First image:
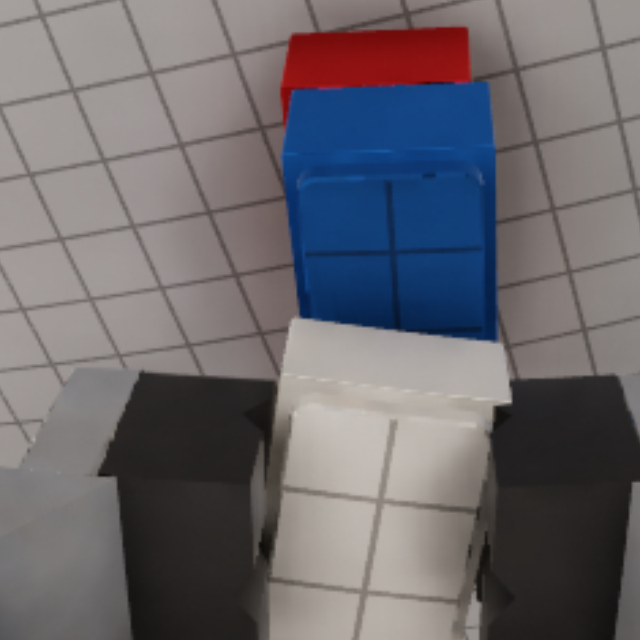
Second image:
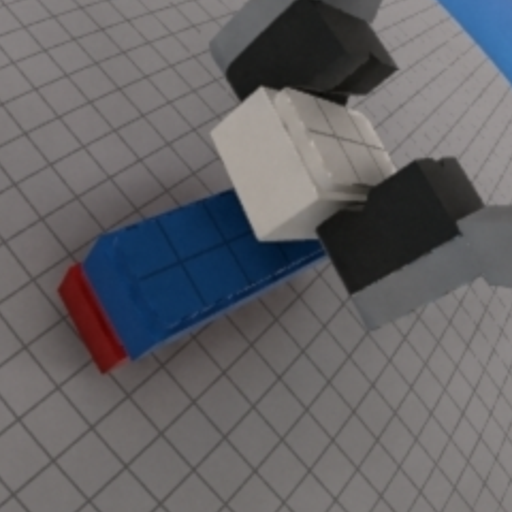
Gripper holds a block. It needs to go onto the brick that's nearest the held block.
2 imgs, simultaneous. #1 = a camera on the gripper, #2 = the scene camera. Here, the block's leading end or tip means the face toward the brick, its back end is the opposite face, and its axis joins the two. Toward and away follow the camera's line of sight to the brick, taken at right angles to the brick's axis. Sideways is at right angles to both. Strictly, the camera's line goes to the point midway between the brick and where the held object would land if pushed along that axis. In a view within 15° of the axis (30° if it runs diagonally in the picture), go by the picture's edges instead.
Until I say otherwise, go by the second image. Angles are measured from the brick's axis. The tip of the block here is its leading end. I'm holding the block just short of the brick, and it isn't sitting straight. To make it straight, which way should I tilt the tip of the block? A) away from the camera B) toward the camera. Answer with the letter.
A
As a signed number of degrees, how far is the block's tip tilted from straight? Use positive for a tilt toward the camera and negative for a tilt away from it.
+15.5°
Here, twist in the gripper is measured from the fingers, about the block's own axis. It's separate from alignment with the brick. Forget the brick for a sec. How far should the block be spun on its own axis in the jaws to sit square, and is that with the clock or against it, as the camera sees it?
7.5 degrees against the clock
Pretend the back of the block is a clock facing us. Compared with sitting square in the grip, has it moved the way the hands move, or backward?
It has moved the way the hands move, 7.5°.
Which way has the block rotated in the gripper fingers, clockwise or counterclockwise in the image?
Clockwise
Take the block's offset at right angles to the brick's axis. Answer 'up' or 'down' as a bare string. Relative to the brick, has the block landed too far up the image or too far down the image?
up
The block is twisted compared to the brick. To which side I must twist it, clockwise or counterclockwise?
Counterclockwise
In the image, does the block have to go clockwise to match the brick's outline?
No.
